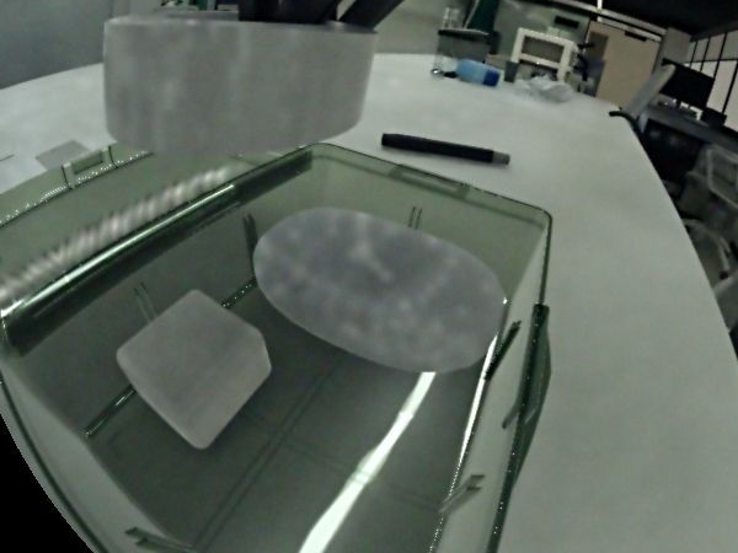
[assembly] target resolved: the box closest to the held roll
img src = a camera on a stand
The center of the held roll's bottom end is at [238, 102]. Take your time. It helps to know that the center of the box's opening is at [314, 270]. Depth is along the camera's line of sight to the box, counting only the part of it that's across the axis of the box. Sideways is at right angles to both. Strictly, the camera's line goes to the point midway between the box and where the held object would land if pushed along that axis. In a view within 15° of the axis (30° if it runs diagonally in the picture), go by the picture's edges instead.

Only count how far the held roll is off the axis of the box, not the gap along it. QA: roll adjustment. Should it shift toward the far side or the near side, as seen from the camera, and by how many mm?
Near side, 19 mm
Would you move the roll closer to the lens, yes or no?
Yes
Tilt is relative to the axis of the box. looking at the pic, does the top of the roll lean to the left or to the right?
right
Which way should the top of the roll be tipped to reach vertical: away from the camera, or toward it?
away
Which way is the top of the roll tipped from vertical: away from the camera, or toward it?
toward
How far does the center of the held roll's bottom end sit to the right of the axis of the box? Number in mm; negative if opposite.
-18
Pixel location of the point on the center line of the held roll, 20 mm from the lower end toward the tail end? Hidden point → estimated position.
[247, 20]
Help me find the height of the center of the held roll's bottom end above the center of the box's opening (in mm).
38 mm
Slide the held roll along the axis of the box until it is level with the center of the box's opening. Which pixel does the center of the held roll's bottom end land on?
[245, 233]
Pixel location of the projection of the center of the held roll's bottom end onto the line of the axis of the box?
[317, 125]
